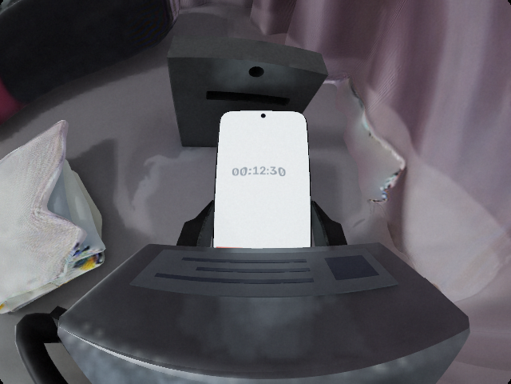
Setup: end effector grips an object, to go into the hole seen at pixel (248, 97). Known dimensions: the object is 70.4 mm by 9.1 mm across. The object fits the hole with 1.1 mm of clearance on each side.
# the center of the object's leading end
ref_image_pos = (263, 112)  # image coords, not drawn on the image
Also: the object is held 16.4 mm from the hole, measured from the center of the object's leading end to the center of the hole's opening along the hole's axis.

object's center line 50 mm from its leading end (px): (262, 170)
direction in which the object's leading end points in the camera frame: [0.02, -0.98, 0.18]
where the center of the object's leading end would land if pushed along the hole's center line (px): (262, 97)
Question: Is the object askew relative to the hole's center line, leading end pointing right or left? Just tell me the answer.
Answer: right
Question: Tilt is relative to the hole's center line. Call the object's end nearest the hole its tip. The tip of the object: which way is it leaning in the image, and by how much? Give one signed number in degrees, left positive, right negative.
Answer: -4°
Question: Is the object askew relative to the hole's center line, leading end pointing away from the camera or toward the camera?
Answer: toward
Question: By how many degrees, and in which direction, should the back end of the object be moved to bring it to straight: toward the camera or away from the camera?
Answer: 5°, toward the camera
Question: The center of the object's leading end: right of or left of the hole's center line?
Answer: right
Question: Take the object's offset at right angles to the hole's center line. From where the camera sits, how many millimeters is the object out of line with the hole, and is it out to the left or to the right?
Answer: 11.4 mm, to the right
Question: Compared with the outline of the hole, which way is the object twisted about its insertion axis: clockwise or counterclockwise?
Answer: It's twisted counterclockwise.
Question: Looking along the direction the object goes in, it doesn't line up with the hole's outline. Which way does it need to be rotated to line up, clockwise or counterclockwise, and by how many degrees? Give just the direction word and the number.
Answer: clockwise 14
